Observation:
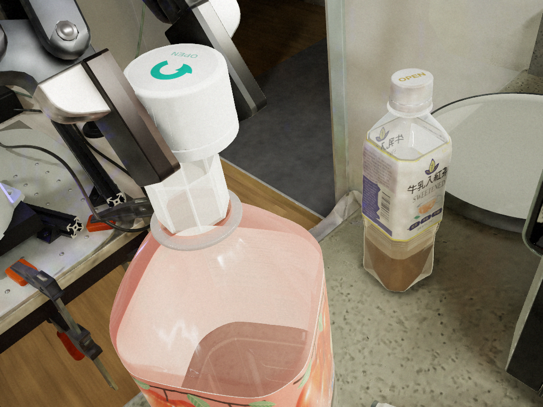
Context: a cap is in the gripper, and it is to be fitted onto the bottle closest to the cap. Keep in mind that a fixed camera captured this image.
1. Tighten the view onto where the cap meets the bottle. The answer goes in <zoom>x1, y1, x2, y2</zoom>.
<zoom>80, 50, 310, 280</zoom>
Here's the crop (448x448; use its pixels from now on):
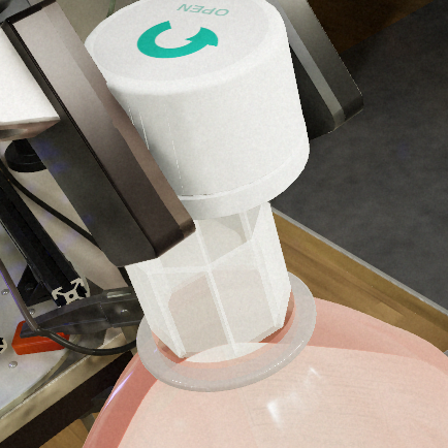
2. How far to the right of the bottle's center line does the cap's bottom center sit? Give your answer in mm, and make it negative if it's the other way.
6.3
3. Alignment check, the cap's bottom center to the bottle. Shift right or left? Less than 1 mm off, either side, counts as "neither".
left
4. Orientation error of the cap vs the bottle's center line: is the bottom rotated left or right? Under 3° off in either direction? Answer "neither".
neither
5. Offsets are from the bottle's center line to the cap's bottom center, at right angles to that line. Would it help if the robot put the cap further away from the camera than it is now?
No
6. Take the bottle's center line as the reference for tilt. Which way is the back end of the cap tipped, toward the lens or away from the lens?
Toward the lens
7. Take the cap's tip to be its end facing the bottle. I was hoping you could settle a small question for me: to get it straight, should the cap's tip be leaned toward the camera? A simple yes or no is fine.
Yes
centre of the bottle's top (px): (193, 224)
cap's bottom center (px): (214, 159)
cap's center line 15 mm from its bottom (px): (193, 80)
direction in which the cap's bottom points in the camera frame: [0.09, 0.70, 0.71]
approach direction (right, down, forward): [0.12, 0.74, 0.67]
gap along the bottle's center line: 9.6 mm
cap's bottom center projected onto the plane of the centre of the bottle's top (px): (227, 206)
